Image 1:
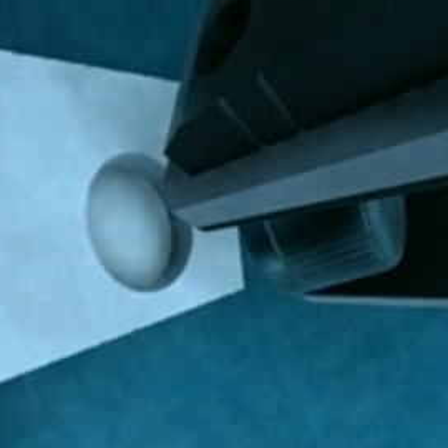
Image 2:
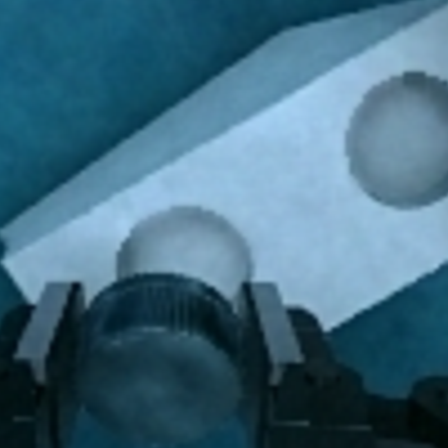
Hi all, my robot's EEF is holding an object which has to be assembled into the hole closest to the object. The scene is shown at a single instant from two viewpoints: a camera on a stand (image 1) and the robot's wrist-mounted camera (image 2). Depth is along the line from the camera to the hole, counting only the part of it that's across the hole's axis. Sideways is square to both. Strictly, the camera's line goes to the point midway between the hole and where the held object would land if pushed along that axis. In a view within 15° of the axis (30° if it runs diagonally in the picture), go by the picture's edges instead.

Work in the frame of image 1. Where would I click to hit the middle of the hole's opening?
(146, 226)
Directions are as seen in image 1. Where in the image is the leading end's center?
(278, 208)
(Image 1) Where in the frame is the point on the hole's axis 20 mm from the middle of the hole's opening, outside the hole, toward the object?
(203, 210)
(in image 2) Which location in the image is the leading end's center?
(160, 336)
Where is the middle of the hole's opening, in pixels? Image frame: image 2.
(184, 272)
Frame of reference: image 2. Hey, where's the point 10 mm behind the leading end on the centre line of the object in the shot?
(159, 371)
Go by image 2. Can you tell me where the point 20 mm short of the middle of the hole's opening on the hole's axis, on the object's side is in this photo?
(187, 307)
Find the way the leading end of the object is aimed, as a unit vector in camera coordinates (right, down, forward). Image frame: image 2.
[0.02, -0.49, 0.87]
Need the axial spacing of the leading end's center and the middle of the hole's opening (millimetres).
33.3 mm
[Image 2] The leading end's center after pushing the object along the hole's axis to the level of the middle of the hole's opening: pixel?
(160, 273)
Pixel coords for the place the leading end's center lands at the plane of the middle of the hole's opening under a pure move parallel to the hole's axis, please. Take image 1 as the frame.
(163, 235)
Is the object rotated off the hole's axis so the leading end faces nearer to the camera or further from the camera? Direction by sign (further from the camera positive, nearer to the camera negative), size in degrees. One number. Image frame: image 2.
-14
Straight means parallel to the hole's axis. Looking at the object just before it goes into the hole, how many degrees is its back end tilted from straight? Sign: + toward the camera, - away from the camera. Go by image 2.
-14°
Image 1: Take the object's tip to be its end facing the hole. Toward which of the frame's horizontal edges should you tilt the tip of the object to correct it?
Toward the top edge
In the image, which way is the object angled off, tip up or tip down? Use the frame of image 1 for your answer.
Tip down
